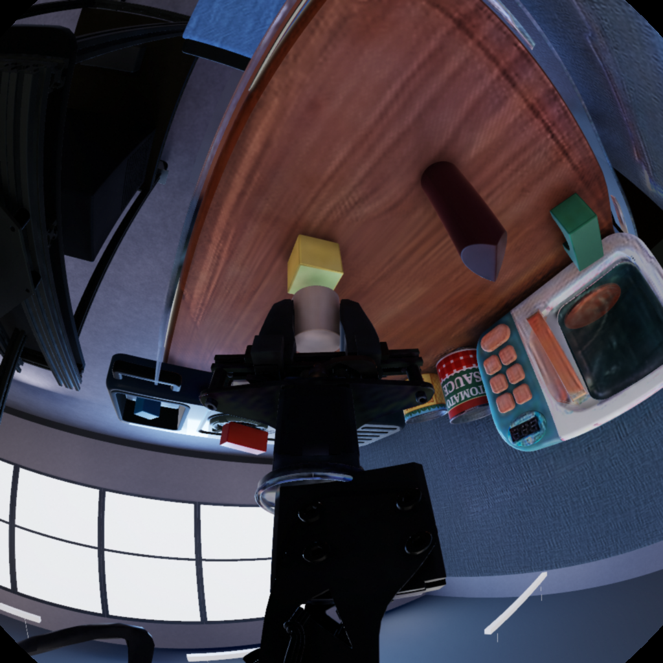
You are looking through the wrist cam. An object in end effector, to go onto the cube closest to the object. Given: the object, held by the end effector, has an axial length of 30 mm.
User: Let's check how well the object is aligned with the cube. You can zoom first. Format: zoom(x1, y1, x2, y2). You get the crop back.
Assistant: zoom(220, 220, 360, 360)
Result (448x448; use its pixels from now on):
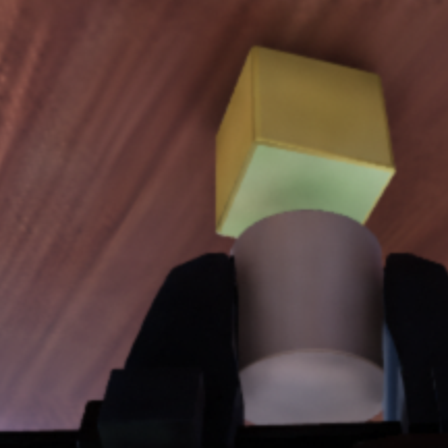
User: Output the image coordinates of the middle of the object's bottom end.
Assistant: [305, 258]
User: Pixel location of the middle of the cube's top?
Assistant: [303, 203]
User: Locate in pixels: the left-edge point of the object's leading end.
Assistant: [230, 261]
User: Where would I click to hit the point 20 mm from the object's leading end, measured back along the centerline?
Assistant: [308, 346]
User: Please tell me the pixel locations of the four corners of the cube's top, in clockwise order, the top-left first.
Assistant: [254, 139], [399, 169], [345, 259], [213, 236]
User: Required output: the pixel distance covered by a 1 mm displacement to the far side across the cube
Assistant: 3.3
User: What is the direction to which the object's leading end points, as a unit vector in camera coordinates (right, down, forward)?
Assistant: [-0.05, -0.85, 0.53]
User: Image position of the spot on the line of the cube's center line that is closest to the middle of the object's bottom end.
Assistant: [308, 270]
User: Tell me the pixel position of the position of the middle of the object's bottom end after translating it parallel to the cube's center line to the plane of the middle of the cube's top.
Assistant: [301, 191]
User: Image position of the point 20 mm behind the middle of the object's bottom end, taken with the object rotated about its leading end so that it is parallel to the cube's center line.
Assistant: [312, 345]
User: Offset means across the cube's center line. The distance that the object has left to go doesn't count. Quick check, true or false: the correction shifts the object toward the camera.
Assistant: False
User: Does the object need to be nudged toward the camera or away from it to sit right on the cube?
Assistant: Away from it
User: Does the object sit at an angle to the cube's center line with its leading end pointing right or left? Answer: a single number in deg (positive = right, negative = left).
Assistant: 2
